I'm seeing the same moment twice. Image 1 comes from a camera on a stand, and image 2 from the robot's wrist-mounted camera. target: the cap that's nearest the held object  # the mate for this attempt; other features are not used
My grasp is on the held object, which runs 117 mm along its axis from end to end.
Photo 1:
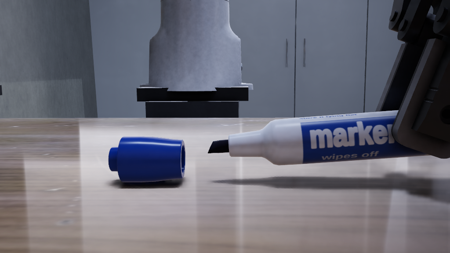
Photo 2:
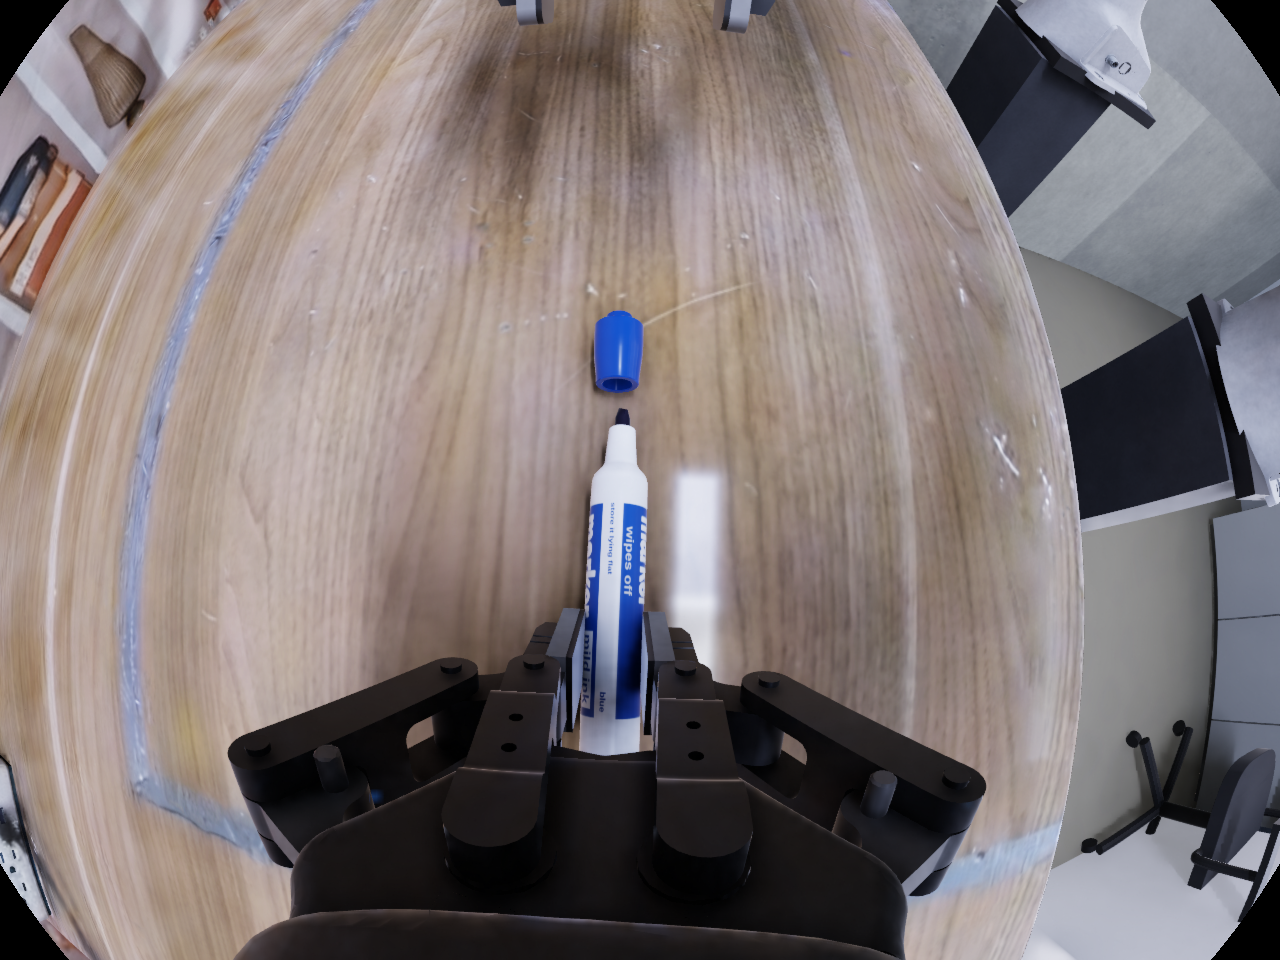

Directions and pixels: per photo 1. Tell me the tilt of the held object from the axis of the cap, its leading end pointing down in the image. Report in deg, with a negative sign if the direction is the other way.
4

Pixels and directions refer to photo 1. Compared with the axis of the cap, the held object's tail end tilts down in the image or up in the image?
up

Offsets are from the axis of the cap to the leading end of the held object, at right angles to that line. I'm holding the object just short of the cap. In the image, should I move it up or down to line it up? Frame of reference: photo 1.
down

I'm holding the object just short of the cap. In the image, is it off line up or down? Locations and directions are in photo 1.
up

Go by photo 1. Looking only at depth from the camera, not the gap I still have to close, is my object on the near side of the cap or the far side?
It's on the far side.

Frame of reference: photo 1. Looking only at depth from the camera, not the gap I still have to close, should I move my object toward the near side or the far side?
Toward the near side.

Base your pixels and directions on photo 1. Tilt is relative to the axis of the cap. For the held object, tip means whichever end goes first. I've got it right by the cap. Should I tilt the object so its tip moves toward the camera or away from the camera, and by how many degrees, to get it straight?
Tip toward the camera, 2°

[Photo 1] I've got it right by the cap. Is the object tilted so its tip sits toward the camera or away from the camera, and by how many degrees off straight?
Tip away from the camera, 2°
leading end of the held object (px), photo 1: (207, 149)
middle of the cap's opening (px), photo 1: (183, 159)
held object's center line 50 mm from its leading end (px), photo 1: (335, 140)
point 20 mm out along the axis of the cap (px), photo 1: (234, 159)
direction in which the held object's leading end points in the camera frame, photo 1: [-1.00, 0.07, 0.07]
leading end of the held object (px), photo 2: (621, 406)
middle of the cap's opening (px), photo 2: (617, 384)
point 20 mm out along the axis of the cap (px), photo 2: (615, 438)
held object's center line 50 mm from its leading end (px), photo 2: (614, 552)
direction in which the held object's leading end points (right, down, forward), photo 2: [0.03, -0.96, 0.29]
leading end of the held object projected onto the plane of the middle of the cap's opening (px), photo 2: (622, 381)
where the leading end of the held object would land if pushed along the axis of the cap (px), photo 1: (183, 149)
